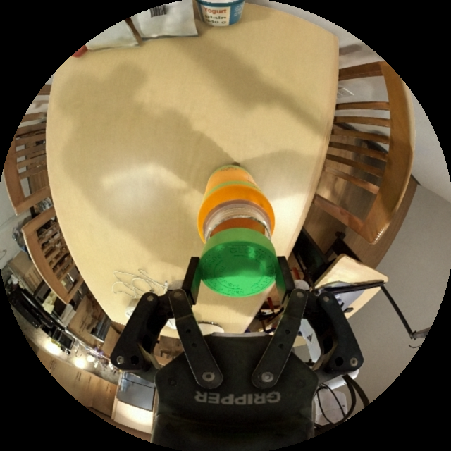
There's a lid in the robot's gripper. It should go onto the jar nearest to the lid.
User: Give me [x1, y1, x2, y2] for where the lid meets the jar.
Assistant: [190, 180, 300, 290]
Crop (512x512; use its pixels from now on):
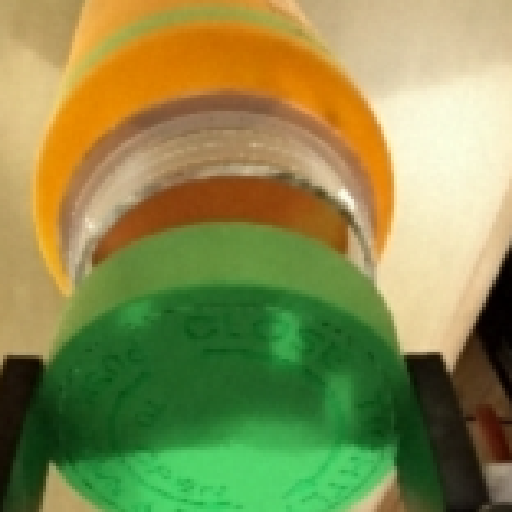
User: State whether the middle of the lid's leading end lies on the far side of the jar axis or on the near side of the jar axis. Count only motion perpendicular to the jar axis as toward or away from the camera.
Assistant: Far side
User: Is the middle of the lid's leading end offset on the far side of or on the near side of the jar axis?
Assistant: Far side
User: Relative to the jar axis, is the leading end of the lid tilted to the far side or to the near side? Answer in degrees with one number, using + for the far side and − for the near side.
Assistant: 0.7
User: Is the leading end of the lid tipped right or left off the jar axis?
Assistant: Right
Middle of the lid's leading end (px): [225, 371]
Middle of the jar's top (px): [227, 303]
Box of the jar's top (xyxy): [72, 166, 376, 411]
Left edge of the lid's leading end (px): [57, 382]
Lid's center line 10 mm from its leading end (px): [225, 405]
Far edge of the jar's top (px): [240, 410]
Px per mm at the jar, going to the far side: 4.0
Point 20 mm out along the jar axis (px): [236, 369]
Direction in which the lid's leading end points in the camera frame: [0.06, -0.49, 0.87]
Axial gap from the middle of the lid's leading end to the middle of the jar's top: 7 mm
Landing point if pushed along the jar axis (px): [222, 348]
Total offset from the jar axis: 12 mm
